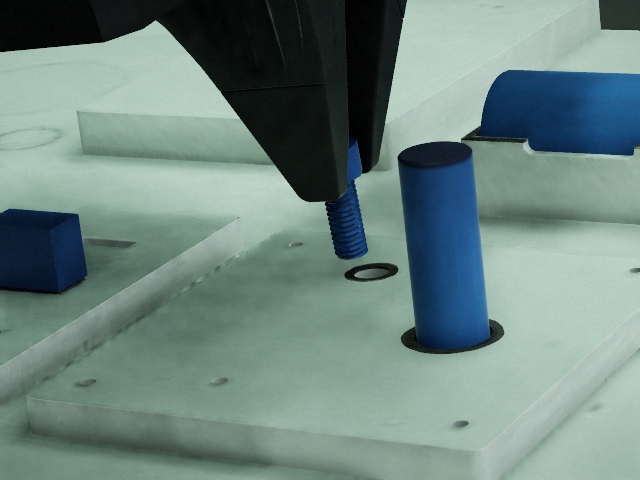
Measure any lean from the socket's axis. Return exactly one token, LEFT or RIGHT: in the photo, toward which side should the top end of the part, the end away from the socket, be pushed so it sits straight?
RIGHT
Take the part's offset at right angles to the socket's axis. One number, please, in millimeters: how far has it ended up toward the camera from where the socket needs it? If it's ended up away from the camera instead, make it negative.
-2 mm
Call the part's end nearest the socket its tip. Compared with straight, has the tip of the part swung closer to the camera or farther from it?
farther
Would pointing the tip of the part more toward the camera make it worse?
No
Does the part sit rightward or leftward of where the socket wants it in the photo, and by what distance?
Leftward, 4 mm
